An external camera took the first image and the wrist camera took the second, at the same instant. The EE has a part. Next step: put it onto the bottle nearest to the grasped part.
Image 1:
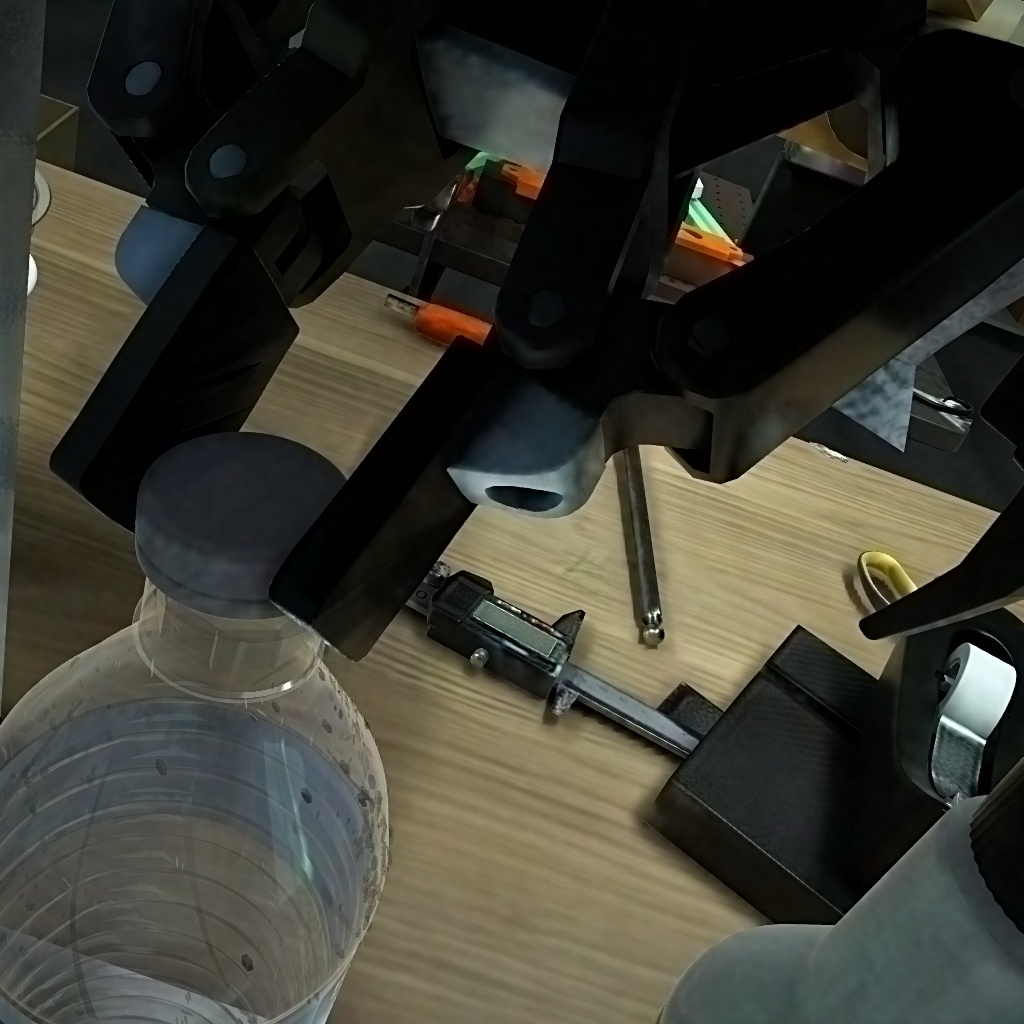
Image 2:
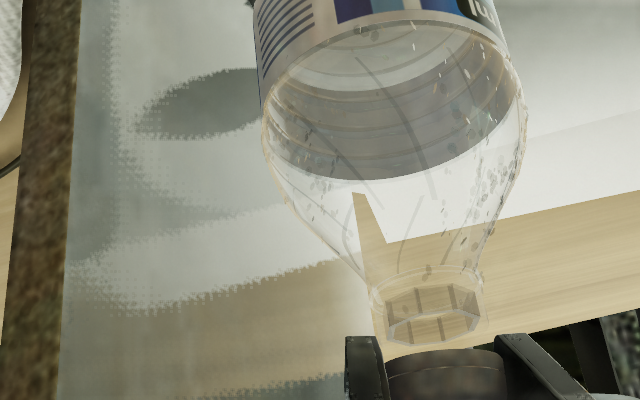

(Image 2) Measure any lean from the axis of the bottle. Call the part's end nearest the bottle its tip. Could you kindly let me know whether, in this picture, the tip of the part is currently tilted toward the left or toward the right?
The tip is tilted toward the right.

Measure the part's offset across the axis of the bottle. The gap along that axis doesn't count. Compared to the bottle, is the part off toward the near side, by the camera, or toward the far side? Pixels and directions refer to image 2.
Toward the far side, 2 mm.

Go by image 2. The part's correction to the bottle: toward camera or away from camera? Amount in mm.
Toward camera, 2 mm.

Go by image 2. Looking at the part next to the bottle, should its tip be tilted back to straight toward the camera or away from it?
Its tip should be tilted back away from the camera.
